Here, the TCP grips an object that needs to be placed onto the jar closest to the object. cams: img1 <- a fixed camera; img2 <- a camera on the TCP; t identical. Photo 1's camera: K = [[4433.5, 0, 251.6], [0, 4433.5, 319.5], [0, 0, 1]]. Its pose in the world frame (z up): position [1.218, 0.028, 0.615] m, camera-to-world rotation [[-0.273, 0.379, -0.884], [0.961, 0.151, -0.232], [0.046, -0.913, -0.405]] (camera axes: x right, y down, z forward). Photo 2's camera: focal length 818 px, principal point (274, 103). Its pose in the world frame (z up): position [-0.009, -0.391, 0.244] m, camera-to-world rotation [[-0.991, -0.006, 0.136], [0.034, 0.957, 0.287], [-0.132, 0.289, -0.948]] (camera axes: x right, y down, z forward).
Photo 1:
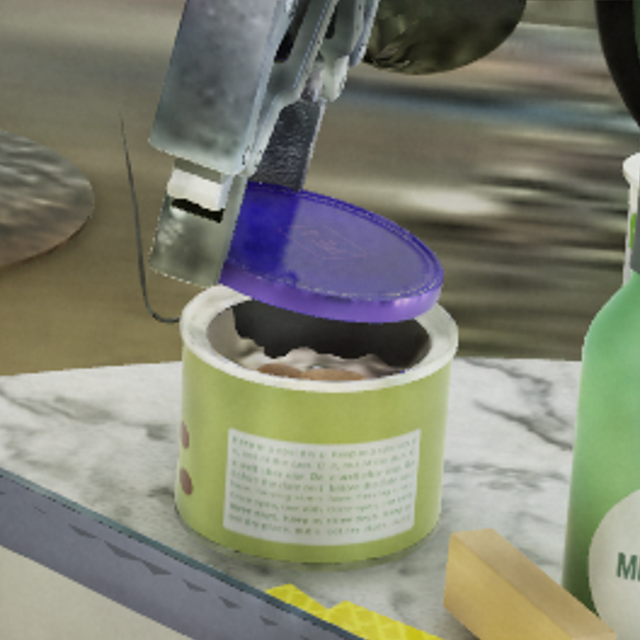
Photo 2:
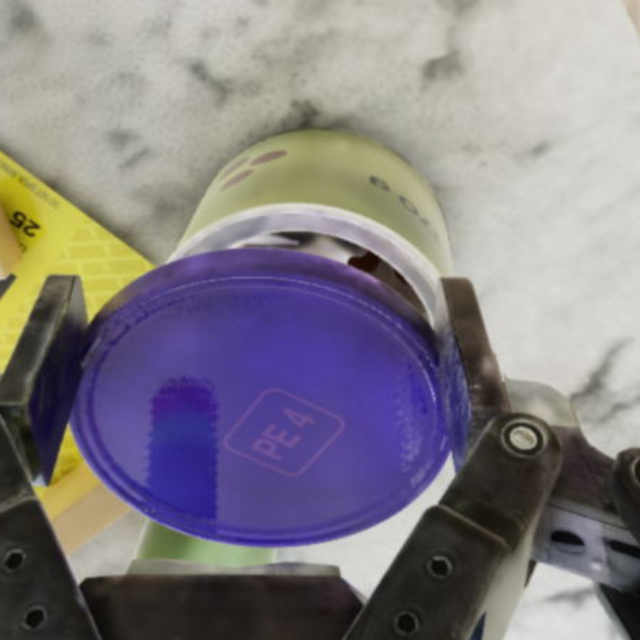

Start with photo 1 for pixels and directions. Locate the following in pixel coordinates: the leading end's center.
(301, 260)
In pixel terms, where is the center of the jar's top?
(319, 324)
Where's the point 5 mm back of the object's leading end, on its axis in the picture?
(305, 245)
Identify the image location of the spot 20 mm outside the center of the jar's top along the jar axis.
(323, 264)
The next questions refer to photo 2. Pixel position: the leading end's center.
(262, 398)
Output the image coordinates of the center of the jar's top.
(299, 361)
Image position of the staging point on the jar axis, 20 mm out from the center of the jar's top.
(290, 412)
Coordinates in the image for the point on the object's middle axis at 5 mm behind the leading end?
(260, 416)
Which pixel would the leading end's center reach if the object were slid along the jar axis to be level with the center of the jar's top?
(275, 342)
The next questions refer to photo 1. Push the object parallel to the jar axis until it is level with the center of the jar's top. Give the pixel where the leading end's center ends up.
(297, 329)
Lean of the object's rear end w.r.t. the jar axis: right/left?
Right
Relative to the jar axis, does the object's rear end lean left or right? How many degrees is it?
12 deg right
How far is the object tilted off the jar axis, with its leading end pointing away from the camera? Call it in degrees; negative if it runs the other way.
-2
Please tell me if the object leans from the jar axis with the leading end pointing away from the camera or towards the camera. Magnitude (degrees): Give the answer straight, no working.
2 deg towards
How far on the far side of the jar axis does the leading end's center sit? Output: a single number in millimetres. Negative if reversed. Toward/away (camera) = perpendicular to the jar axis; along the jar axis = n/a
-4.6
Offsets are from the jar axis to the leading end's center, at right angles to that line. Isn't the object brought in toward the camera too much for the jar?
Yes
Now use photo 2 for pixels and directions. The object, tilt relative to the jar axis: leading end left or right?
Left
